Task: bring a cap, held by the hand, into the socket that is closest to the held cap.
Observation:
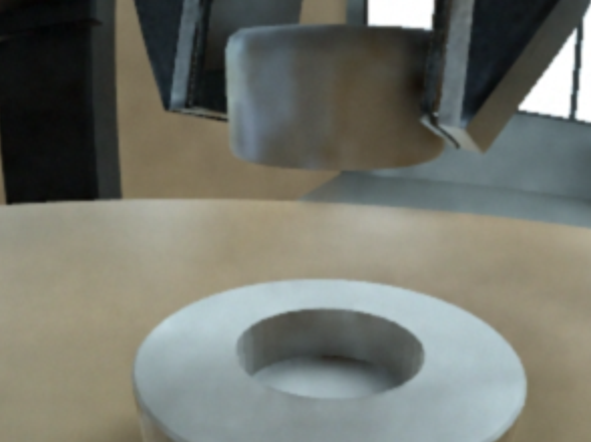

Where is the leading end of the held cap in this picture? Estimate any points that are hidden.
[337, 145]
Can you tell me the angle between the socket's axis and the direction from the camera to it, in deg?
62 degrees
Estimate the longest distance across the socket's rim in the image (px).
190 px
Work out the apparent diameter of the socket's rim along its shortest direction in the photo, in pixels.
90 px
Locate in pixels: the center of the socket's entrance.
[330, 346]
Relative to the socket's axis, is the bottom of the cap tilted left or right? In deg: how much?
Right, 2 degrees
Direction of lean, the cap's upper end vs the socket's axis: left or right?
Left
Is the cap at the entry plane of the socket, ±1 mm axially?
No
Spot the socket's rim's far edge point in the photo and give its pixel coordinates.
[331, 308]
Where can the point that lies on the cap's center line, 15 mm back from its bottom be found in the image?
[337, 48]
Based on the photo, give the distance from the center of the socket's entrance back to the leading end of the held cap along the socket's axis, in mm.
34.9 mm
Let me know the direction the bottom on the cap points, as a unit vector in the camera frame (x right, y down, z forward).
[0.00, 0.83, 0.56]
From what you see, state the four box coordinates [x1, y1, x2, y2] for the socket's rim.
[235, 308, 424, 398]
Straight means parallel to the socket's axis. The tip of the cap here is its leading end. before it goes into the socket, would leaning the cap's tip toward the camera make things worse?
no
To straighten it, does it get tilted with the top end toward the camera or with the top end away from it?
Top away
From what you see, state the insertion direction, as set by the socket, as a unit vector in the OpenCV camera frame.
[-0.03, 0.88, 0.47]
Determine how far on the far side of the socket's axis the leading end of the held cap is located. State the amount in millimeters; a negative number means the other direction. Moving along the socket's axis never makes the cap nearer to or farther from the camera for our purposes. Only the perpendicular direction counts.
-0.8
